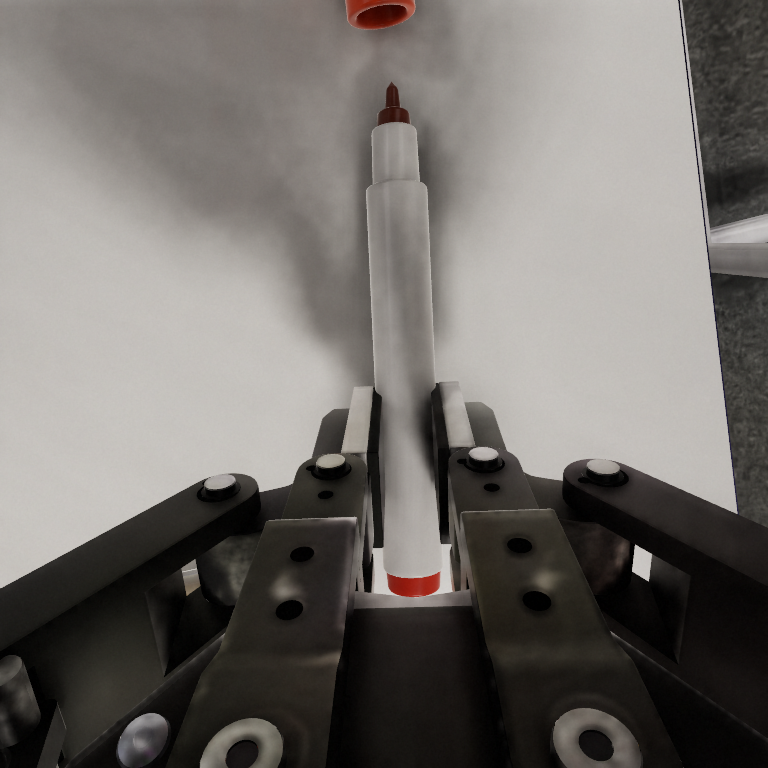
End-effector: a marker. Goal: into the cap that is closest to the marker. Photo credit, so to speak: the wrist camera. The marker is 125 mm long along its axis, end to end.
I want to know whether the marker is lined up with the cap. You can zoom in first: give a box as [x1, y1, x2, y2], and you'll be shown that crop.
[260, 0, 510, 250]
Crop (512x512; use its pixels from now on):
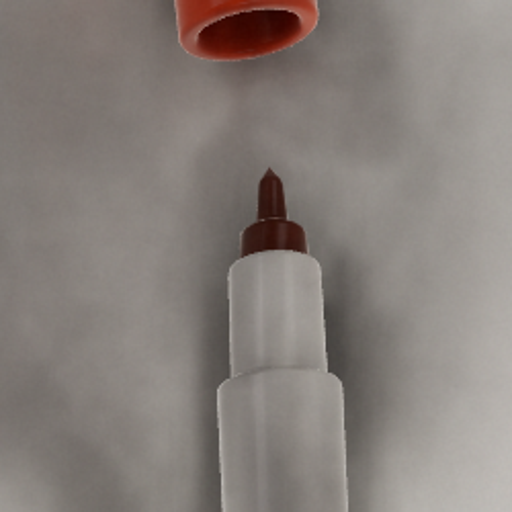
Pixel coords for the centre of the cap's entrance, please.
(249, 34)
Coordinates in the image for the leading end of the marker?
(269, 166)
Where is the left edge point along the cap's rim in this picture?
(198, 43)
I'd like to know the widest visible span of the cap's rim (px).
103 px
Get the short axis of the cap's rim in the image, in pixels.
40 px
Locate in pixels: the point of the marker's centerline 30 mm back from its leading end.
(281, 419)
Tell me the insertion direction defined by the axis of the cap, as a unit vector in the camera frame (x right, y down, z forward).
[-0.15, -0.96, -0.24]
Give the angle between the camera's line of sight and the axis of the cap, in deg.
71 degrees
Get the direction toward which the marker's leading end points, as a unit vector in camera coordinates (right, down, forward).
[-0.05, -1.00, -0.03]
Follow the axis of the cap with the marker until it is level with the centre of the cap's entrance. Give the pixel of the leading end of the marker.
(252, 31)
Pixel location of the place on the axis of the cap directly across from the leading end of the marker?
(266, 168)
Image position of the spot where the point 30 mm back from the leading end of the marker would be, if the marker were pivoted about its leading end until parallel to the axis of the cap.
(303, 426)
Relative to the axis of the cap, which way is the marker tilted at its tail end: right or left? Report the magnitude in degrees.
left, 5 degrees
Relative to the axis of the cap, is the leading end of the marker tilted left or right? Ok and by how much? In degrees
right, 5 degrees
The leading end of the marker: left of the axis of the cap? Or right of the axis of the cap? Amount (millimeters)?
right, 0.4 mm
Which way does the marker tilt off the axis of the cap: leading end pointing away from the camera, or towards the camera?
away
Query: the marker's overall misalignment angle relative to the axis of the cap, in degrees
14 degrees
